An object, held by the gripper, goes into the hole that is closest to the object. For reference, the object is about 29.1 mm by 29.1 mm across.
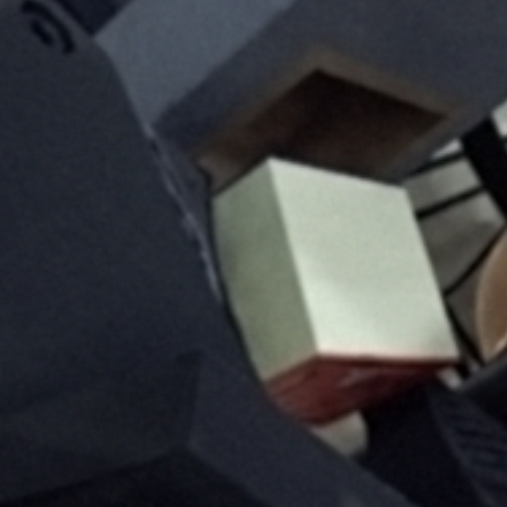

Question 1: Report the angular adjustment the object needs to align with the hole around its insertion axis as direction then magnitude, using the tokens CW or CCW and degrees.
CW 3

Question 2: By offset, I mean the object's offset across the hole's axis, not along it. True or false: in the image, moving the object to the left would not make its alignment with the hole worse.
False

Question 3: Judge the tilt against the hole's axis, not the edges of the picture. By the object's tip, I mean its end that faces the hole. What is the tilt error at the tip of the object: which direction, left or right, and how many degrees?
Right, 3°

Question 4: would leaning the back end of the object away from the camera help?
no

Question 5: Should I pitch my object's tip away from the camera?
Yes.

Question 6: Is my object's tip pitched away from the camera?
No.
